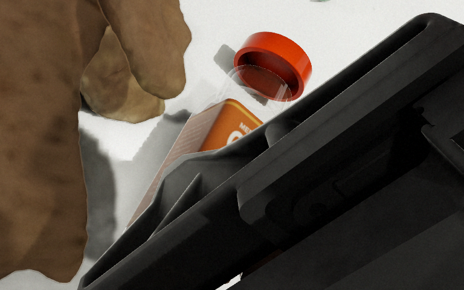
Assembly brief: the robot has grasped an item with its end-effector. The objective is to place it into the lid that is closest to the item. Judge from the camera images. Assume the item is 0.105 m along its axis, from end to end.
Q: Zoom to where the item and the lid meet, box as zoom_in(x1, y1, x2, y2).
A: zoom_in(210, 30, 350, 170)
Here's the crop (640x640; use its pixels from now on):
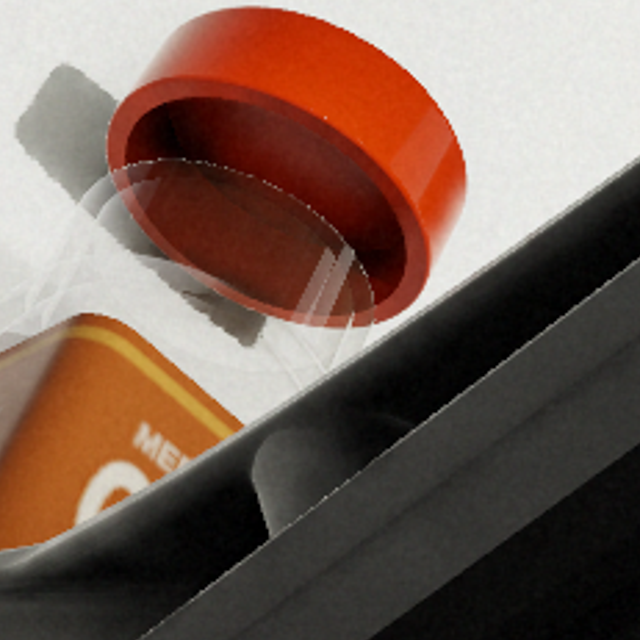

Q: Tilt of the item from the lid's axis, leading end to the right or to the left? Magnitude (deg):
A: 4.1° left

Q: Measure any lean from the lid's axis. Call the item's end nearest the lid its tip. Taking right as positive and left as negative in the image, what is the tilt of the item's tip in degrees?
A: -4.1°

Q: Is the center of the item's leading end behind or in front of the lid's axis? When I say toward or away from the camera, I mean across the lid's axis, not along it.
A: in front

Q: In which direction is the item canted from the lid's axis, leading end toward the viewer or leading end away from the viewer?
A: away
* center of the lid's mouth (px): (263, 211)
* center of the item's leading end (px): (221, 277)
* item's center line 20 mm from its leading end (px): (160, 403)
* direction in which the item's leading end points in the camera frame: [0.38, -0.79, 0.49]
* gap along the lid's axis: 14 mm
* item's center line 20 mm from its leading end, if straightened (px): (144, 406)
